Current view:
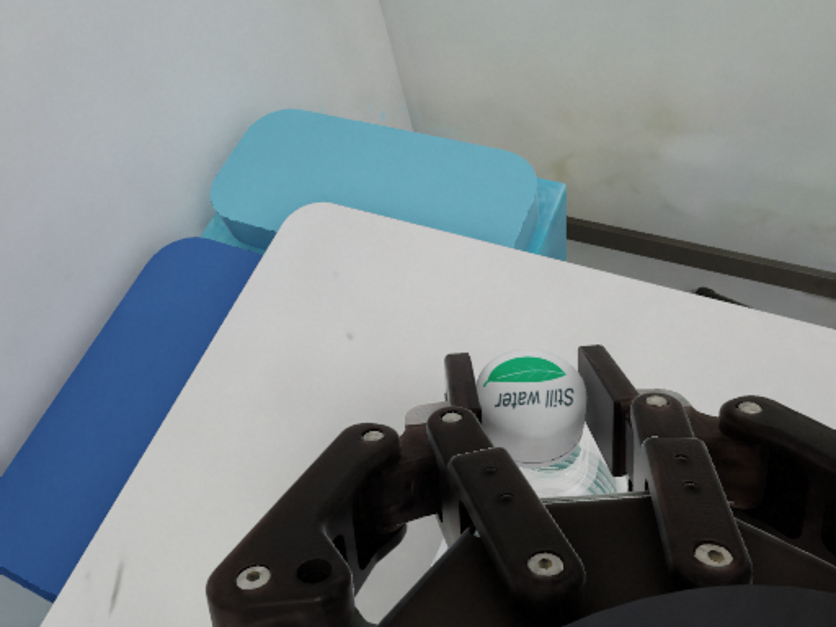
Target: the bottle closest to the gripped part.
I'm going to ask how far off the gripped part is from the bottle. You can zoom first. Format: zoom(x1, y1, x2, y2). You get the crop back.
zoom(440, 340, 650, 550)
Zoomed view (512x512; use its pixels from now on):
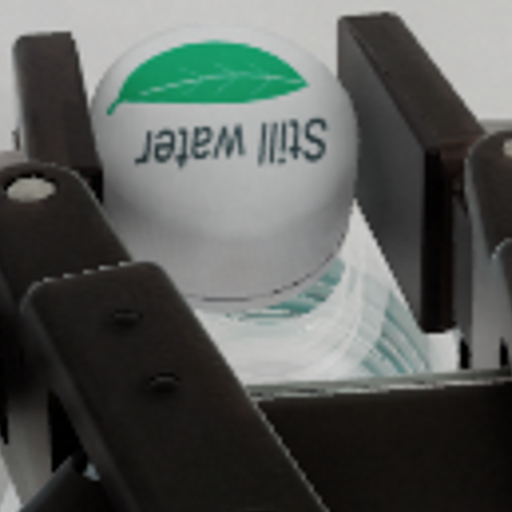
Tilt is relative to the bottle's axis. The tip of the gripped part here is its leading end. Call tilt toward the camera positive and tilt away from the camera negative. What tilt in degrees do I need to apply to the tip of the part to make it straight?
-14°
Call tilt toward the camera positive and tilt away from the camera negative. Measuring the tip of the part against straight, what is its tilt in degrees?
+14°
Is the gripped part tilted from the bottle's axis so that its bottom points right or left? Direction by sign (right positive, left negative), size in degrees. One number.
-7
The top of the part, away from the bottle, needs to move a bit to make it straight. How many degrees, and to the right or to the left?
7° to the left
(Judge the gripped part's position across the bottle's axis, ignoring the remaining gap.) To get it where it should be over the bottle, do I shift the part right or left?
right
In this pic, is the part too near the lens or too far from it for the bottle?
Too far
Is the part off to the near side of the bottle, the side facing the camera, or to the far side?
far
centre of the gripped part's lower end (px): [214, 198]
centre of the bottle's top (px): [262, 239]
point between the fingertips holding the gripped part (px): [206, 100]
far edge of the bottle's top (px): [252, 145]
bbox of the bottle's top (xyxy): [161, 146, 365, 338]
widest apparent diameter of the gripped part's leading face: 269 px
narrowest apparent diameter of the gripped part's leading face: 219 px
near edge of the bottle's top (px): [272, 339]
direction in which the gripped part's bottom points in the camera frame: [0.06, 0.68, 0.73]
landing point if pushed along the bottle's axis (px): [218, 225]
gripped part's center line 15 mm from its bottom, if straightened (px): [209, 152]
